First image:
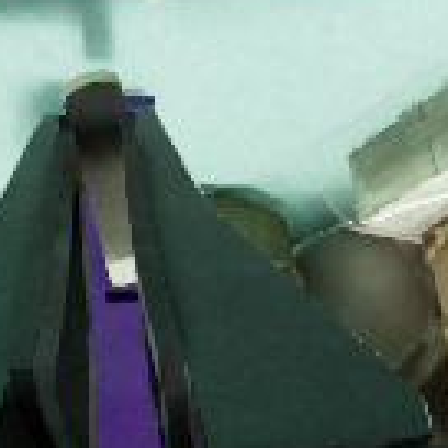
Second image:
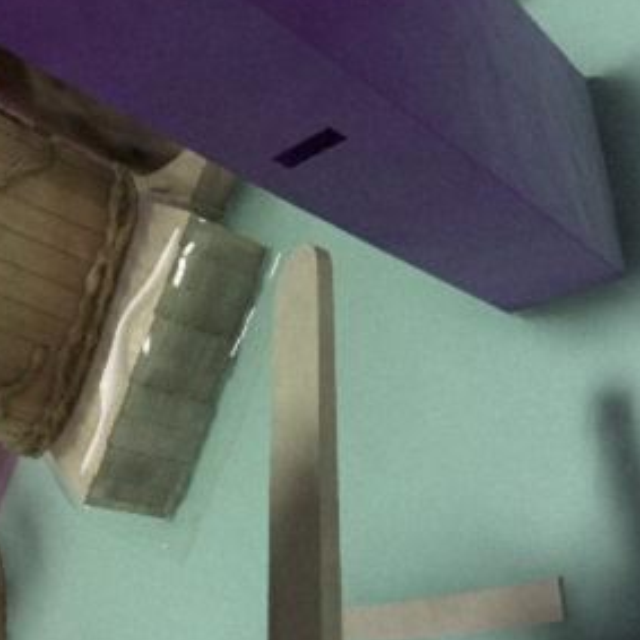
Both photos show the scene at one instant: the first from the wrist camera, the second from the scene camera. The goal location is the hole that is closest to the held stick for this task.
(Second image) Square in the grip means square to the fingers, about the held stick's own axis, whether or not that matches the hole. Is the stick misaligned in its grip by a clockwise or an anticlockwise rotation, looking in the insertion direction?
Anticlockwise
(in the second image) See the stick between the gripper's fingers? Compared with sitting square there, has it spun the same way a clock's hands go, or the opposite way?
It has spun the opposite way to a clock's hands, by 10°.
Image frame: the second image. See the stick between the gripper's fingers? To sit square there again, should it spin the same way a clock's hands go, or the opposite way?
It should spin the same way as a clock's hands, by 10°.
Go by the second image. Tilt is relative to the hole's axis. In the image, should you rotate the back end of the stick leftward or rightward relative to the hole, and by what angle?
Leftward, 3°
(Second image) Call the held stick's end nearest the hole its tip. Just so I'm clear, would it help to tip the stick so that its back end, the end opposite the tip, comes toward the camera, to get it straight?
No
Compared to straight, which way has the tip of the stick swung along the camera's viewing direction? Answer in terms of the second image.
Away from the camera
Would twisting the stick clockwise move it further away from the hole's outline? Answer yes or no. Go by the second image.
No
